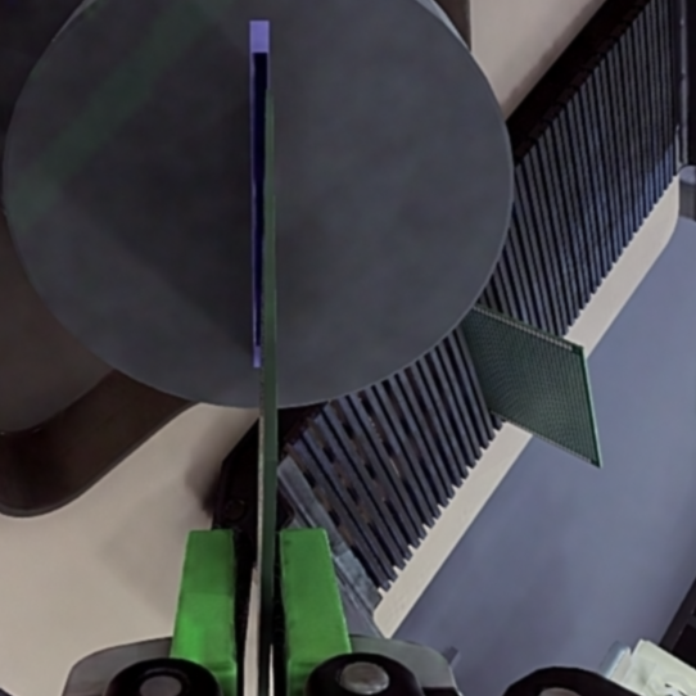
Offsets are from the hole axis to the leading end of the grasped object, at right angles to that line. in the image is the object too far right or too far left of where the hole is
too far right
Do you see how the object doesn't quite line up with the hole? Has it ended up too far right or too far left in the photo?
It's ended up too far right.
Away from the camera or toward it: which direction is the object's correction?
Toward the camera.
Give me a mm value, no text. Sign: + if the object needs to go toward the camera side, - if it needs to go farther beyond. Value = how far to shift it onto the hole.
6.9
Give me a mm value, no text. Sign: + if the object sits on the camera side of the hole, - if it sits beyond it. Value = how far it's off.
-6.9
